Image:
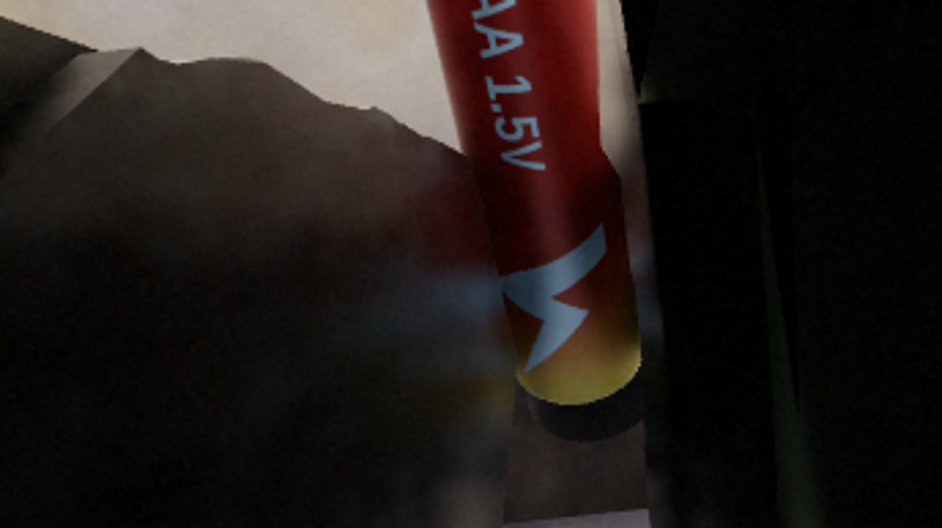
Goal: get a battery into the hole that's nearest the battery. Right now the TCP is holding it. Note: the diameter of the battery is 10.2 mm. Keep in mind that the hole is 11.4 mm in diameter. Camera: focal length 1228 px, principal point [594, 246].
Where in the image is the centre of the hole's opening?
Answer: [594, 381]

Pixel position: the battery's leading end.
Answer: [578, 358]

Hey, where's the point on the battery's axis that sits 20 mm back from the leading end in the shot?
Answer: [542, 157]

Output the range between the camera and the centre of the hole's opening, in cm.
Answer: 10.0 cm

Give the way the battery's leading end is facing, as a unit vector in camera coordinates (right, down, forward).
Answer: [0.11, 0.72, 0.68]

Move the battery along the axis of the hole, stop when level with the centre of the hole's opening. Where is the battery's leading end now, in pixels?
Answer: [595, 399]

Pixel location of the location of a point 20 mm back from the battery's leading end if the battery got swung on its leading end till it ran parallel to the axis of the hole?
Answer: [503, 177]

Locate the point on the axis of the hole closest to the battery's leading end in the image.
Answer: [577, 340]

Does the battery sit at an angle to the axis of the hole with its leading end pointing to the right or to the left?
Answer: Left

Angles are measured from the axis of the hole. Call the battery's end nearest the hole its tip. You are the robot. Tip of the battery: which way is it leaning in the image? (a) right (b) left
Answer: b

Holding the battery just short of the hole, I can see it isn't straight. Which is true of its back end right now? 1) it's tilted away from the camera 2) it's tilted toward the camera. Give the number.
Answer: 1

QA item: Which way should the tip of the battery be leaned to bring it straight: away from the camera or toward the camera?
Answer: The tip should be leaned 2° away from the camera.

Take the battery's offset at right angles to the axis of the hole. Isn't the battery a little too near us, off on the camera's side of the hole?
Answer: Yes

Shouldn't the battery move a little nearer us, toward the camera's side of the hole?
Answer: No
